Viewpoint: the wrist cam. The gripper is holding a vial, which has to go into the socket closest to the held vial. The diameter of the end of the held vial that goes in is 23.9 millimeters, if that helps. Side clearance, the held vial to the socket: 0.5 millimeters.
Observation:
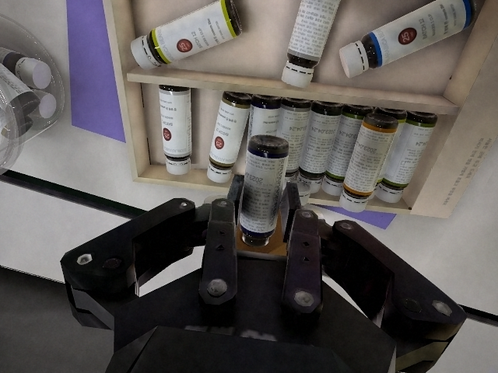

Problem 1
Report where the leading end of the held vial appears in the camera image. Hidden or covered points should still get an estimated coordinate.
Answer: [255, 238]
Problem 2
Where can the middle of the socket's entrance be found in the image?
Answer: [254, 235]
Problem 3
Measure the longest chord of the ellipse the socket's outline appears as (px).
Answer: 31
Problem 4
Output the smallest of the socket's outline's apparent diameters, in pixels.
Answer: 21
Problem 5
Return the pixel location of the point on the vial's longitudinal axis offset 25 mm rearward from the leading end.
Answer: [260, 207]
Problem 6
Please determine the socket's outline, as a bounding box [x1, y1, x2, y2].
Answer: [238, 225, 270, 247]
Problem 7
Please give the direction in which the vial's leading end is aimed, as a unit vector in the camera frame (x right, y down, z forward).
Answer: [-0.10, 0.89, 0.45]
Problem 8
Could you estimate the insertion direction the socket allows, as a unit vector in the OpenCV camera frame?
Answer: [-0.09, 0.84, 0.53]
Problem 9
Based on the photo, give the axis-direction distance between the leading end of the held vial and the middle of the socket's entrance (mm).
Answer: 18.5
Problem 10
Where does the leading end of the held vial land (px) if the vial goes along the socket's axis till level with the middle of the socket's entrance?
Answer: [252, 257]
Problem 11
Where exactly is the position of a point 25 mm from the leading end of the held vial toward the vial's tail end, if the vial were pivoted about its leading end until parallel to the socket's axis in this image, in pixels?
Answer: [259, 209]
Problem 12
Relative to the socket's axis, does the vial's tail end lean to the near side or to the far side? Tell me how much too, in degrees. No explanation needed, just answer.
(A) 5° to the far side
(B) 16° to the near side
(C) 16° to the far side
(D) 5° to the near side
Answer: A
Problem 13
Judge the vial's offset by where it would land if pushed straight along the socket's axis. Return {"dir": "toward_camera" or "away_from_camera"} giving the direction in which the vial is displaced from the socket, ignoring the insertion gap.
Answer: {"dir": "toward_camera"}
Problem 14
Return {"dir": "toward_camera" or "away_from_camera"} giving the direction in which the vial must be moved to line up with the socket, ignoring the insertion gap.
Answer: {"dir": "away_from_camera"}
